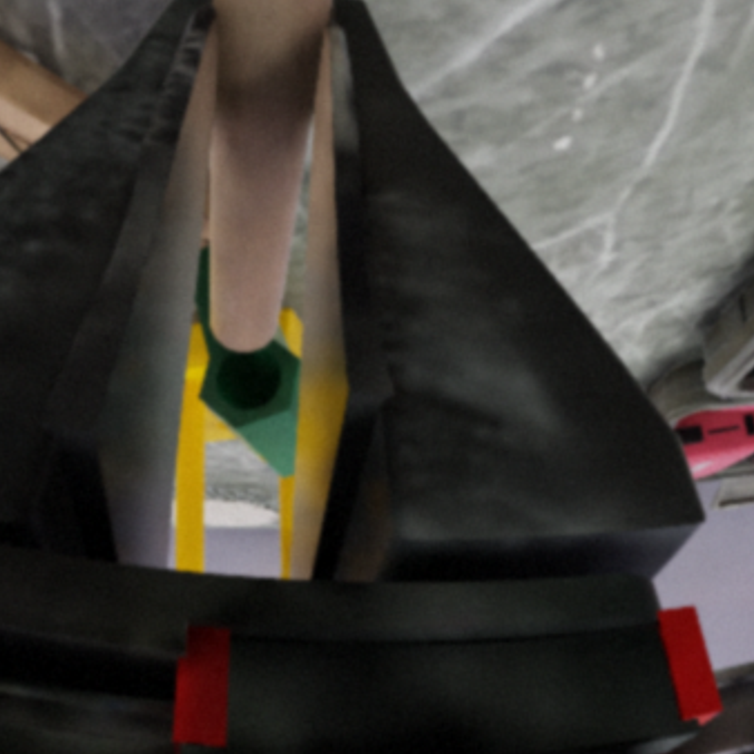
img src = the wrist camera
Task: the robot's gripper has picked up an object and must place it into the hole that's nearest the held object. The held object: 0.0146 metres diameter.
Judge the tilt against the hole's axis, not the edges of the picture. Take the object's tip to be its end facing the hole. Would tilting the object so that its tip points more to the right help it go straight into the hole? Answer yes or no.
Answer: yes
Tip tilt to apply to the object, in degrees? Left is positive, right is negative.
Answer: -18.4°
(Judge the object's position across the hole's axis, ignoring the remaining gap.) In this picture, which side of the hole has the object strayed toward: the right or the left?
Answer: It has strayed toward the right.
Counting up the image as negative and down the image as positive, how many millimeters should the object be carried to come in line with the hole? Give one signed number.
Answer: +7.6 mm
